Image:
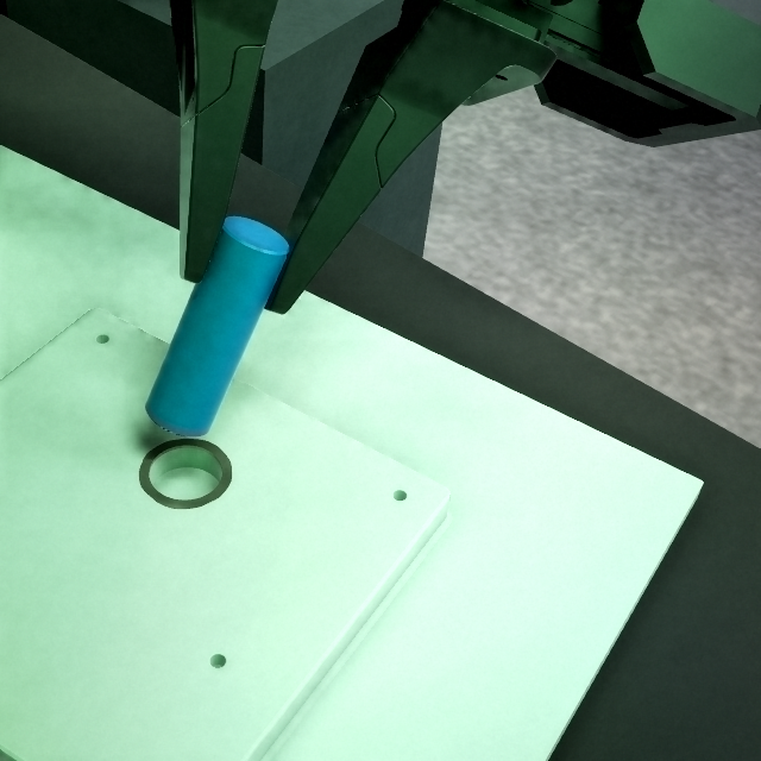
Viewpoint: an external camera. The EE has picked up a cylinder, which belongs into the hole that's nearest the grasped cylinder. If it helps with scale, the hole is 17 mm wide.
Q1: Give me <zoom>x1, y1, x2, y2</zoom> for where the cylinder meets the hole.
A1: <zoom>0, 170, 370, 540</zoom>
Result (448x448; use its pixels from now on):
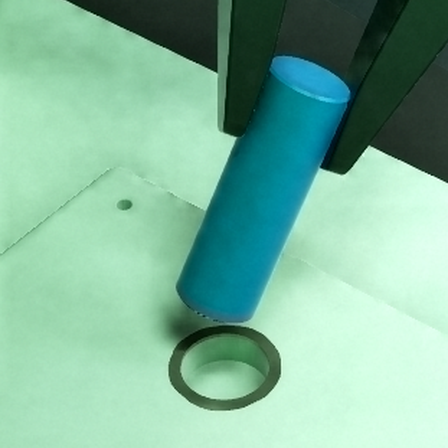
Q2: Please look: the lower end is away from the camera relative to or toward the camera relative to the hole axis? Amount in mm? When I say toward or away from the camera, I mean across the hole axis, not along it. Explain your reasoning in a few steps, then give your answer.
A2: Lower end at (215, 300), hole at (225, 365)
Gap along the axis ≈ 12.3 mm
Pushed straight in, it lands at (216, 343)
Its miss has a component of 22.8 px away from the camera
Scale that way ≈ 3.81 px/mm
Offset = 22.8 / 3.81 = 6.0 mm
Final answer: away, 6.0 mm
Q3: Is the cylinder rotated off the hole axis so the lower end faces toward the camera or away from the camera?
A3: toward
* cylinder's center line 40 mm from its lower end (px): (291, 122)
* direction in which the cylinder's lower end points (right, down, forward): [-0.41, 0.82, 0.40]
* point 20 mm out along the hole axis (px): (223, 294)
